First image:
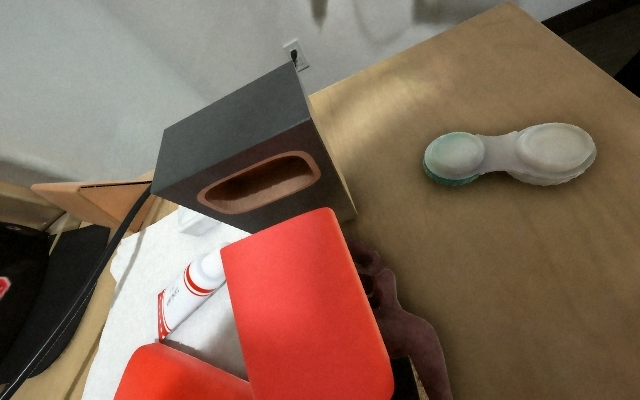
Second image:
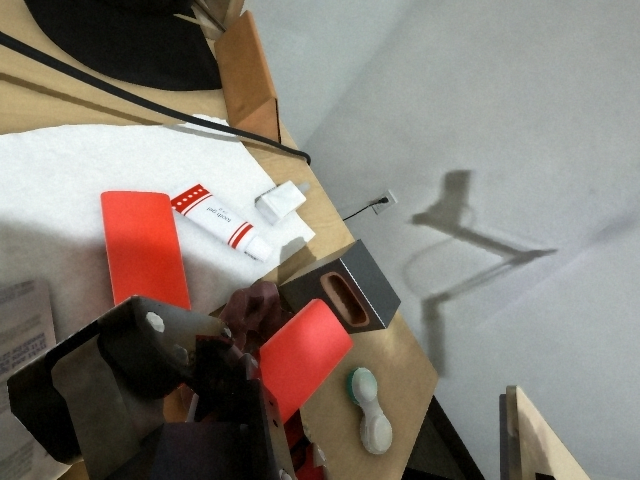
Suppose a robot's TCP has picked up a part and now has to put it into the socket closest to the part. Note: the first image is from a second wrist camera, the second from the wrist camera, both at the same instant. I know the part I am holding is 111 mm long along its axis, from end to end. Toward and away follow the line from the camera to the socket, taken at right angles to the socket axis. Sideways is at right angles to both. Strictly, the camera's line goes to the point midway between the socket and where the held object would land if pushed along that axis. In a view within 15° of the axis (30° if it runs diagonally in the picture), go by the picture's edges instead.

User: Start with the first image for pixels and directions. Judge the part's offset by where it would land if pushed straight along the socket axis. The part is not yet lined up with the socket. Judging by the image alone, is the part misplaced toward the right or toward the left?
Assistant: Toward the right
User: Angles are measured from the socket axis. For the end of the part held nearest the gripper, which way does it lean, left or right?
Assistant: right
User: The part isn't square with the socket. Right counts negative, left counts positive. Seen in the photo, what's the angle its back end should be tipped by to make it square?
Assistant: 9°
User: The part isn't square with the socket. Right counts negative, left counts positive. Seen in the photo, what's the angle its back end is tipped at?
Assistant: -9°
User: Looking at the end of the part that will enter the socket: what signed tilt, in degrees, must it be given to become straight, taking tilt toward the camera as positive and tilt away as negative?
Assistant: -13°
